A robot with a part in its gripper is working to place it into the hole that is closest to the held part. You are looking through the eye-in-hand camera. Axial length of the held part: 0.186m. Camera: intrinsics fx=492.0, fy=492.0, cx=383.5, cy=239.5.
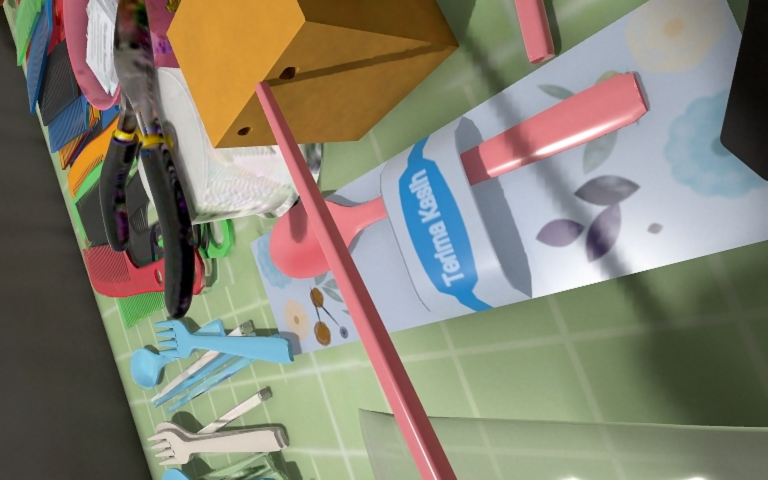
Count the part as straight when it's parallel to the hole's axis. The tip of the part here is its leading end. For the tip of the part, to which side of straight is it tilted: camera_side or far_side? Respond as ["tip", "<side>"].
["tip", "far_side"]

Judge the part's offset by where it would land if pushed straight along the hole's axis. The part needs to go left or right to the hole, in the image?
Right

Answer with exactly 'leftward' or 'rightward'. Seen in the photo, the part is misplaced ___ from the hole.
leftward

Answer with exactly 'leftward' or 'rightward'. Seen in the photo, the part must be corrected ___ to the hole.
rightward
